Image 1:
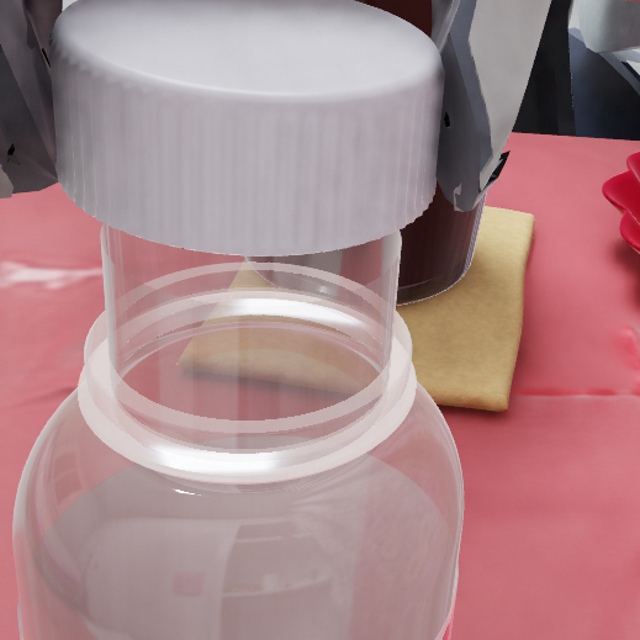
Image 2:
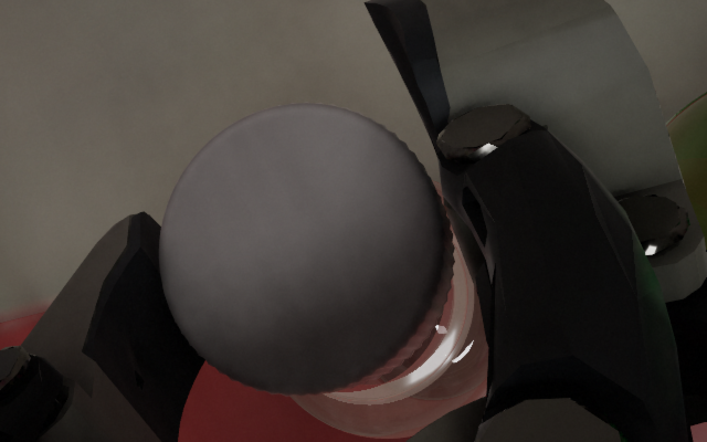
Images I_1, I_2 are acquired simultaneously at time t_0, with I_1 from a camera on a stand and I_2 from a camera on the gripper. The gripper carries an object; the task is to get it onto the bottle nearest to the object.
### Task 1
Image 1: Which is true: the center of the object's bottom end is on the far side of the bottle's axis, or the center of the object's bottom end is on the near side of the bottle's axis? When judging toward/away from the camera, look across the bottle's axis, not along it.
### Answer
Near side

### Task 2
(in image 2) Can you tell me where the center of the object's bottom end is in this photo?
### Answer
[323, 257]

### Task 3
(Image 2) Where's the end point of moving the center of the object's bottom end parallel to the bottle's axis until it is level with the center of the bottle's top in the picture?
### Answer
[356, 273]

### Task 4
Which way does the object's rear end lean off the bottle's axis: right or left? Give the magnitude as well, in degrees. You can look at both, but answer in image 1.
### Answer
0 degrees

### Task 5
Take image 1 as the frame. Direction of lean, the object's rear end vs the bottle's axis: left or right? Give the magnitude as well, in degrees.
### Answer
0 degrees

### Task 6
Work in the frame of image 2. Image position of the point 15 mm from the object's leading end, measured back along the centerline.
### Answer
[297, 245]

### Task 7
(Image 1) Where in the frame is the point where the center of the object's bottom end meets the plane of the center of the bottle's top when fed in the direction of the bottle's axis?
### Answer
[254, 353]

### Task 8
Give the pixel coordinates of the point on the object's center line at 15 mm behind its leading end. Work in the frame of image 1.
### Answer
[259, 52]

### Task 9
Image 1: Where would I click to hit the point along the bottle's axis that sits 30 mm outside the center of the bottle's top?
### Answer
[260, 133]

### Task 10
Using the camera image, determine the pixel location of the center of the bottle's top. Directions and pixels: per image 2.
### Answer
[360, 293]

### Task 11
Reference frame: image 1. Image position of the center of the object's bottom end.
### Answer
[257, 172]

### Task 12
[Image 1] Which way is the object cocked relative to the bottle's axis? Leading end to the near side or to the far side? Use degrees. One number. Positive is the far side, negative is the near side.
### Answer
-1

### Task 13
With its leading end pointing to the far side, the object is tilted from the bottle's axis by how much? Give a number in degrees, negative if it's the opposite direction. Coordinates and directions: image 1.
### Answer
-1

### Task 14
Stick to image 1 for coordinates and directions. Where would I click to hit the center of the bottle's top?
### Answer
[256, 336]

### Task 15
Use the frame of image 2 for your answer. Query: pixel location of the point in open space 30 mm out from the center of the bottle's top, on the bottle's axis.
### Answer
[322, 278]

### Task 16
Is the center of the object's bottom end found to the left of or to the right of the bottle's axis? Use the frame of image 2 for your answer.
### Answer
Left

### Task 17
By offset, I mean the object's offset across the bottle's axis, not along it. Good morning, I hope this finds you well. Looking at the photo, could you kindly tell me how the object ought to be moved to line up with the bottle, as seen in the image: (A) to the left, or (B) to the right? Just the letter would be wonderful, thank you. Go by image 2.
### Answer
B
